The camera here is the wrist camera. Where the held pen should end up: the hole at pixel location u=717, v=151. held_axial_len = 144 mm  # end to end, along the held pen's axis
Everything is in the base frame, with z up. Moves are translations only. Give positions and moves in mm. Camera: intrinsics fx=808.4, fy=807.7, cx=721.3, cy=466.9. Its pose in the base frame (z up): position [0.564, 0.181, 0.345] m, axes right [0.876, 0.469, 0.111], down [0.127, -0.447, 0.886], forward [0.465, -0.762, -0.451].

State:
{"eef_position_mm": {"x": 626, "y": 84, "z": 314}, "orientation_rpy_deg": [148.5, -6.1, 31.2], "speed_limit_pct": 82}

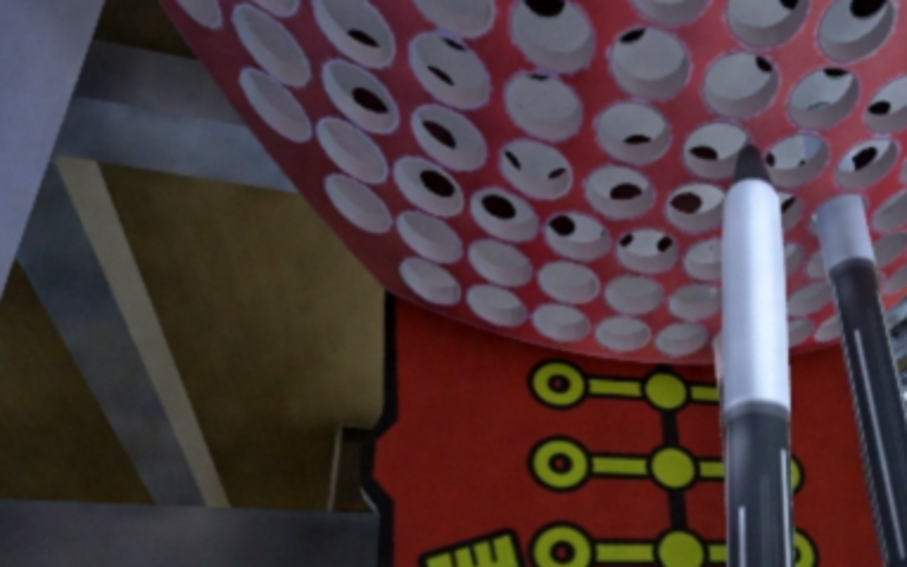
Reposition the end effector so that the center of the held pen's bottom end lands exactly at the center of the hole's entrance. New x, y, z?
{"x": 622, "y": 79, "z": 311}
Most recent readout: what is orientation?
[148.5, -6.1, 31.2]
